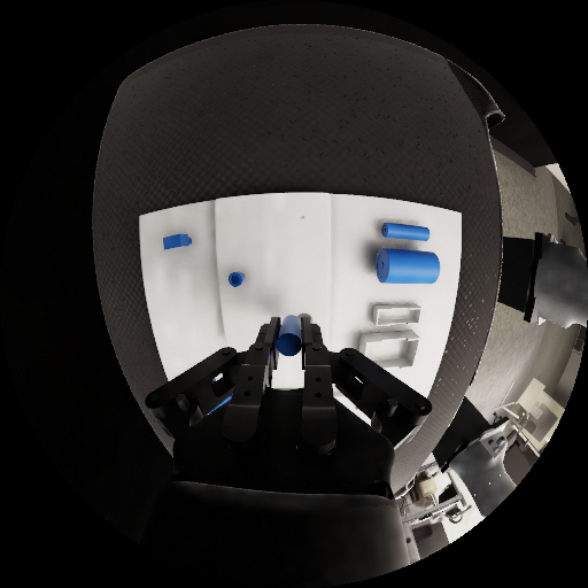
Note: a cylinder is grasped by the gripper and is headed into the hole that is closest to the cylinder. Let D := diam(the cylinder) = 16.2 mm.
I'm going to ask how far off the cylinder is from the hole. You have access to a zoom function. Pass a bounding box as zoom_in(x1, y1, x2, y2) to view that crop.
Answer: zoom_in(230, 240, 350, 360)
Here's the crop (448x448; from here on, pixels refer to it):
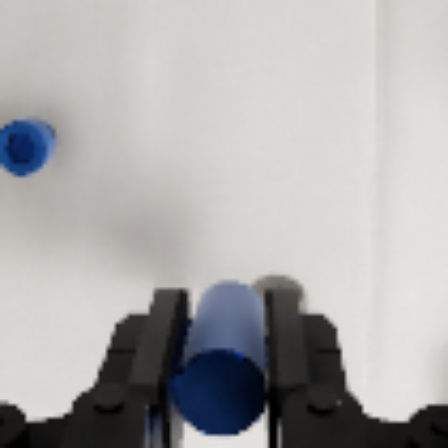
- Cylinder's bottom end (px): (230, 314)
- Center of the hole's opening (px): (275, 305)
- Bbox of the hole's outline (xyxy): [242, 274, 307, 335]
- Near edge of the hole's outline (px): (276, 274)
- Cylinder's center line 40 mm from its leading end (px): (222, 376)
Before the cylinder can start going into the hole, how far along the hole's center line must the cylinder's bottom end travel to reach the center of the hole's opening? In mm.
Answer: Can't tell exactly at this size: roughly 1 to 21 mm. A closer look would settle it.
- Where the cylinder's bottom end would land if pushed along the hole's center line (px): (232, 286)
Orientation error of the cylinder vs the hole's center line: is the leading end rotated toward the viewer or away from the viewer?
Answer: Away
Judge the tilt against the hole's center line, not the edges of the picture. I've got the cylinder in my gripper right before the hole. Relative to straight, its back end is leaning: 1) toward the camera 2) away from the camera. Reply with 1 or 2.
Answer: 1
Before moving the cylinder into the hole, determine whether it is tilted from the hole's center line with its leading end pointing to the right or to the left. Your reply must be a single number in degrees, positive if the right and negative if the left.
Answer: 0
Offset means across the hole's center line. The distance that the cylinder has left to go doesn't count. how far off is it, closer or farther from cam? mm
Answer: closer, 5 mm
